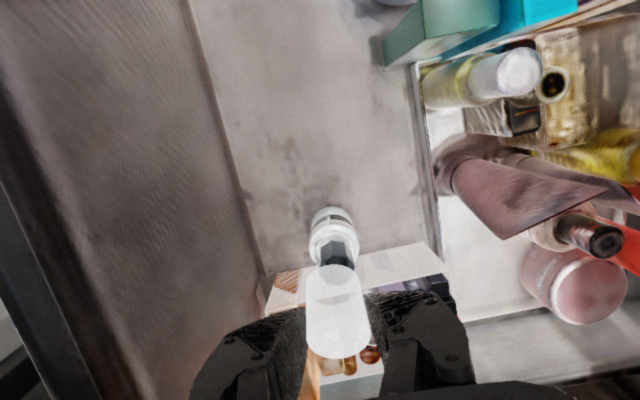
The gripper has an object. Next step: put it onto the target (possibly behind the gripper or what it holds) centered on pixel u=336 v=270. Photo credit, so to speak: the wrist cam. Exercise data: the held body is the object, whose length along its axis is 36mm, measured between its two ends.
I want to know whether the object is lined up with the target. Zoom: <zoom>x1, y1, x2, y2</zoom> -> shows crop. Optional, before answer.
<zoom>230, 170, 430, 370</zoom>
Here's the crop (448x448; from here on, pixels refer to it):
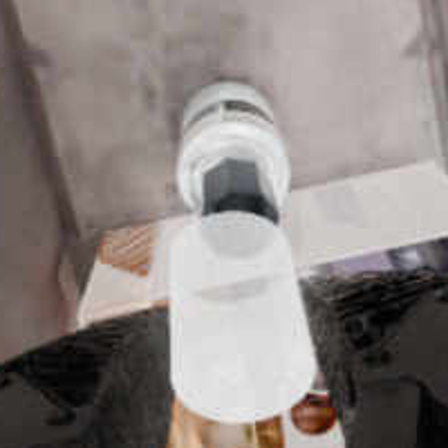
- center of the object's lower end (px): [229, 258]
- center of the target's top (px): [238, 224]
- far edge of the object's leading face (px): [233, 302]
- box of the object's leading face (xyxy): [168, 211, 290, 302]
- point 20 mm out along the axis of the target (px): [242, 256]
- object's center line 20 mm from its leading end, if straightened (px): [232, 303]
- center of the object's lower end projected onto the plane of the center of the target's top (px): [224, 191]
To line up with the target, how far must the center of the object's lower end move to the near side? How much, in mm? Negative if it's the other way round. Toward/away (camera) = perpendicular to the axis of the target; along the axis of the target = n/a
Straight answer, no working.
-11.7
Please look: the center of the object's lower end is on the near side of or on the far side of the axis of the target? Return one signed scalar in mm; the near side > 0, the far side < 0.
11.7
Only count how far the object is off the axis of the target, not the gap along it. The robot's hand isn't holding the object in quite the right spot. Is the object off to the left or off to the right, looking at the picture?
It's off to the left.
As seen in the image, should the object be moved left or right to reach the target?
Right
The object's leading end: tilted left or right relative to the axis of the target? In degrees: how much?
1.6 degrees left
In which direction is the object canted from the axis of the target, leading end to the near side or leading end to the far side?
near side
